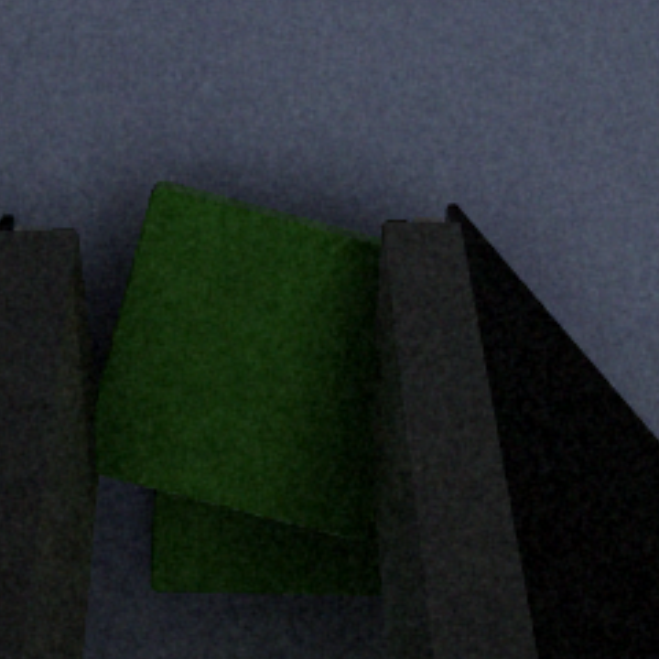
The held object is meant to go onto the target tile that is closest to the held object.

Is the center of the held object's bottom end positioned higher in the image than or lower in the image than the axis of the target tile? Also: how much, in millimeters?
12.6 mm higher

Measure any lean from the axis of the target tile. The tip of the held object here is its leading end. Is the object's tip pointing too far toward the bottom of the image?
No

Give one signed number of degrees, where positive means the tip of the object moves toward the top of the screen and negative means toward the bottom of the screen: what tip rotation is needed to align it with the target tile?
-13

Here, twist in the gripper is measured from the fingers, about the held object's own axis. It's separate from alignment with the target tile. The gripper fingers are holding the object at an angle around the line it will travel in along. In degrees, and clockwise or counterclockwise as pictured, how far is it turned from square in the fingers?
16 degrees, clockwise

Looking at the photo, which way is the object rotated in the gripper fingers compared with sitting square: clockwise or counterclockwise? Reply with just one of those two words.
clockwise

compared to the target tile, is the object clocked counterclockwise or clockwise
clockwise

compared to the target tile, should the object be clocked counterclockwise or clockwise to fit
counterclockwise
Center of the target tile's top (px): (287, 459)
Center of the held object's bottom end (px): (261, 355)
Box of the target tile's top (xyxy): [147, 320, 424, 599]
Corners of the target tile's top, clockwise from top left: (158, 320), (424, 327), (416, 599), (147, 594)
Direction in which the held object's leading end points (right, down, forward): [-0.02, -0.15, 0.99]
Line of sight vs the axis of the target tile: 13°

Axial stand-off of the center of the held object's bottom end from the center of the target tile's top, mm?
Can't tell exactly from nearly end-on: probably 13 to 29 mm. A look from the side would settle it.
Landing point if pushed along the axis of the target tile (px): (257, 328)
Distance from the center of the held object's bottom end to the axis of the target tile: 12.9 mm
